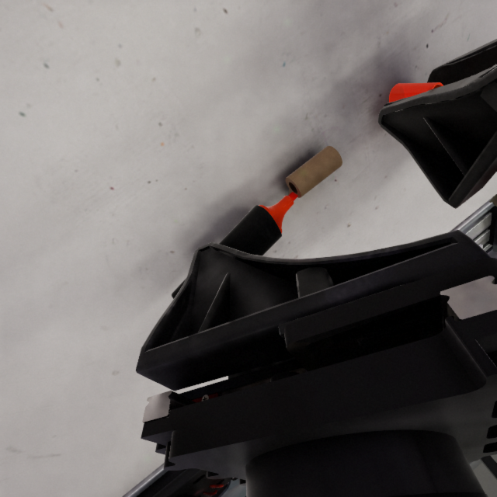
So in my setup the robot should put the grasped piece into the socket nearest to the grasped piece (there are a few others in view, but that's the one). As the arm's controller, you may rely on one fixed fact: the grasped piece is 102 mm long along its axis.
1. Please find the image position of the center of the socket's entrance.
[293, 187]

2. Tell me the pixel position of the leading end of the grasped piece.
[295, 193]

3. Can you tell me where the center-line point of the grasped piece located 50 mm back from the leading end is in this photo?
[244, 246]

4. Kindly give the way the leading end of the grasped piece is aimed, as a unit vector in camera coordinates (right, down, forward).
[0.67, -0.70, 0.23]

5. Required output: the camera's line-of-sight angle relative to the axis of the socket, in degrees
72°

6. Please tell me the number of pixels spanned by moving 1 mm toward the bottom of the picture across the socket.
1.5

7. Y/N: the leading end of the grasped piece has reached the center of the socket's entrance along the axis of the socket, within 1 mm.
yes

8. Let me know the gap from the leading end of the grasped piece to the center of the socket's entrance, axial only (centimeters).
0.1 cm

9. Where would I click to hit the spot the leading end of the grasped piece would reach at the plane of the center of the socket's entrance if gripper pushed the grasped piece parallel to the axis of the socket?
[296, 192]

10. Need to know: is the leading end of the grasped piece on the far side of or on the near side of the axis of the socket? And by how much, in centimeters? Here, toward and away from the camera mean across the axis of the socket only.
0.0 cm

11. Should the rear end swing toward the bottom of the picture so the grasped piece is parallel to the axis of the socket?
no

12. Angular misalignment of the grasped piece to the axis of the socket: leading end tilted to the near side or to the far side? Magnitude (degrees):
far side, 11°

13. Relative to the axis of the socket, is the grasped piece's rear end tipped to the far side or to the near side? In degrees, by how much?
near side, 11°
